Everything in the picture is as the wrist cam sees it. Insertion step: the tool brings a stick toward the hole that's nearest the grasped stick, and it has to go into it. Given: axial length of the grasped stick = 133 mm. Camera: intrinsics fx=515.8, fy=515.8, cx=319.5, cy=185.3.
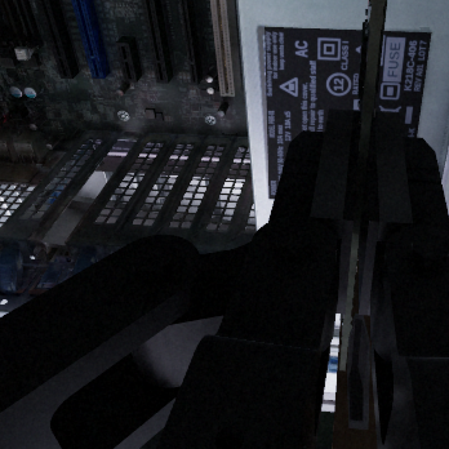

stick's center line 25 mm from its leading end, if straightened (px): (348, 262)
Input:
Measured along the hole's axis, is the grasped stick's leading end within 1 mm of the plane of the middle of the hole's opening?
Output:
no
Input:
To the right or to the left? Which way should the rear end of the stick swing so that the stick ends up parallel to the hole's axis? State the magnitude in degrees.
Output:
1 degree left
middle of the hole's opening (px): (358, 365)
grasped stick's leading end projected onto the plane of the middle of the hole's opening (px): (343, 335)
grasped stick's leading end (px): (344, 322)
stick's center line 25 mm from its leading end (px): (349, 269)
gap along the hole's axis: 6.0 mm
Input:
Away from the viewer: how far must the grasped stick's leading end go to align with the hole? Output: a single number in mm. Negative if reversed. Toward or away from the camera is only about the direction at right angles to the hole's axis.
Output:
-9.9
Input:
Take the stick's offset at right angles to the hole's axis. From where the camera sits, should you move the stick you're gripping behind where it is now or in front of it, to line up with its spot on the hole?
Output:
In front
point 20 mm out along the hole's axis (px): (362, 320)
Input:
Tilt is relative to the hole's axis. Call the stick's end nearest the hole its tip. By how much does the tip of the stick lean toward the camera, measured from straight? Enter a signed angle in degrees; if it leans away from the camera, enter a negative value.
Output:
-5°
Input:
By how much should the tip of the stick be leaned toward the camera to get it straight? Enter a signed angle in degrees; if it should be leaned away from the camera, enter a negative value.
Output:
5°
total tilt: 5 degrees
